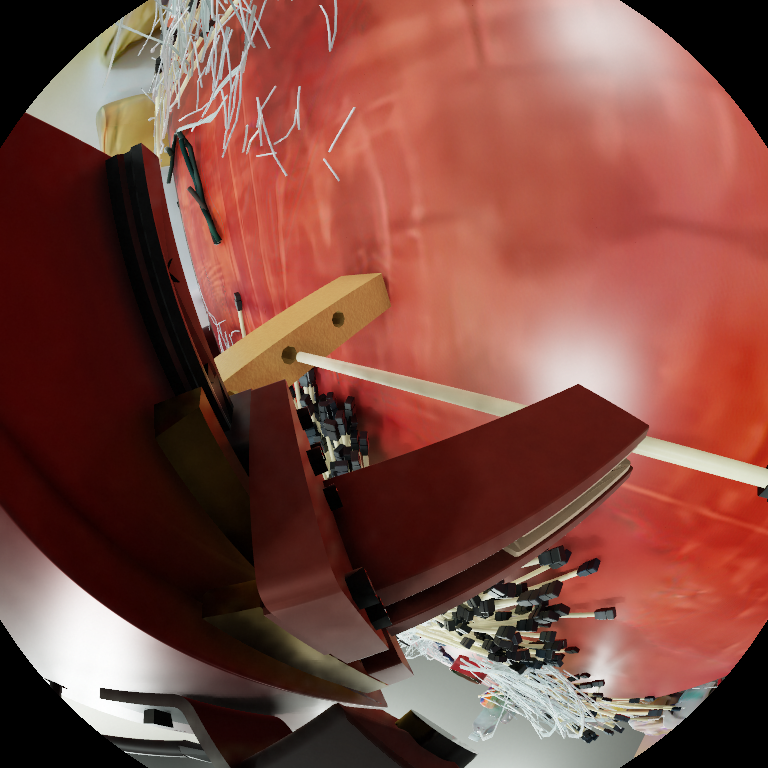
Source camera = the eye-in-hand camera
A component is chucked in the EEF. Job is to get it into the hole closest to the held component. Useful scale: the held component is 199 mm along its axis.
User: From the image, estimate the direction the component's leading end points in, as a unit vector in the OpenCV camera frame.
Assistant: [-0.75, -0.20, 0.63]
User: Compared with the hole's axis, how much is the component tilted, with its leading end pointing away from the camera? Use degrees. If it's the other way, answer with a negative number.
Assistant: 0
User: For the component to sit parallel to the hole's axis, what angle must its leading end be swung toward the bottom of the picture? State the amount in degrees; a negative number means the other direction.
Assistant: +1
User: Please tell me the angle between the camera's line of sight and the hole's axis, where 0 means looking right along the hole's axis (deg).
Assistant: 33°
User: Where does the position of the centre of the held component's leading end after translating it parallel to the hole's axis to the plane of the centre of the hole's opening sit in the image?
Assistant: [292, 355]
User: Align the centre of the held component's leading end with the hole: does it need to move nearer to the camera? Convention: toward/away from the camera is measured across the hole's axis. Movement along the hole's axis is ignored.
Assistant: yes
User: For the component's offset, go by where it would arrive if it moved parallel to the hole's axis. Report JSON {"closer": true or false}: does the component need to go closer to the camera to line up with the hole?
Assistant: {"closer": true}
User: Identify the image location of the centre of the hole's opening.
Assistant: [289, 355]
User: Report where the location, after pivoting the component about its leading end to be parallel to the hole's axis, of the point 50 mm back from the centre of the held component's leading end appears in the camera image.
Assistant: [380, 373]
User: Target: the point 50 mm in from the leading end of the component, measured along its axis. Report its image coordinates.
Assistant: [379, 376]
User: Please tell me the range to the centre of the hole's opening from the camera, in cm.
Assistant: 15.3 cm
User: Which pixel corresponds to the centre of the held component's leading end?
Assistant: [300, 356]
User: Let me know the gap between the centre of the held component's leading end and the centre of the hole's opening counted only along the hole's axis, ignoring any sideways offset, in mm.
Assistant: 7.4 mm
